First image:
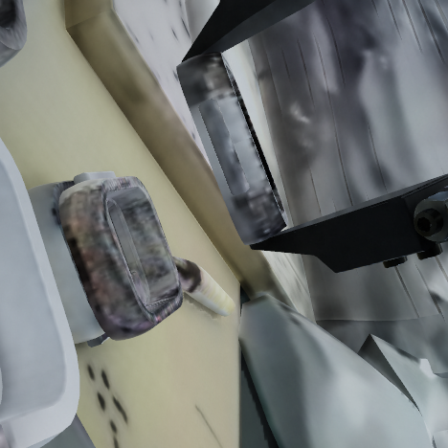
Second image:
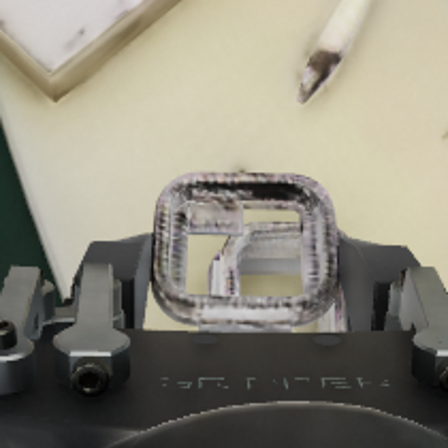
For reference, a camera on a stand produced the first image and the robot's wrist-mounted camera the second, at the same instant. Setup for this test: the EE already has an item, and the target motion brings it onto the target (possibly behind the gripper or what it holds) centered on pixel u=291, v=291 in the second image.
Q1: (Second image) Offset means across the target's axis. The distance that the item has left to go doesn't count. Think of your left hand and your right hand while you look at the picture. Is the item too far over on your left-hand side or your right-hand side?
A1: It's too far over on the left-hand side.
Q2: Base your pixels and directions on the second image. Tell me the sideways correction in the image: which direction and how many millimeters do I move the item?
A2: Right, 15.7 mm
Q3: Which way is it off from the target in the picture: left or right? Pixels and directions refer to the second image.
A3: Left
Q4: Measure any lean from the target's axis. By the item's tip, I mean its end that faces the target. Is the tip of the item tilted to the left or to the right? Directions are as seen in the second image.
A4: The tip is tilted to the right.
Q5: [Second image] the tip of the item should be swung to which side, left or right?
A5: left
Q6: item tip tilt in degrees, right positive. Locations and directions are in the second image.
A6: 2
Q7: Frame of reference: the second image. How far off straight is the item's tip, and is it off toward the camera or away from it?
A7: 5°, toward the camera
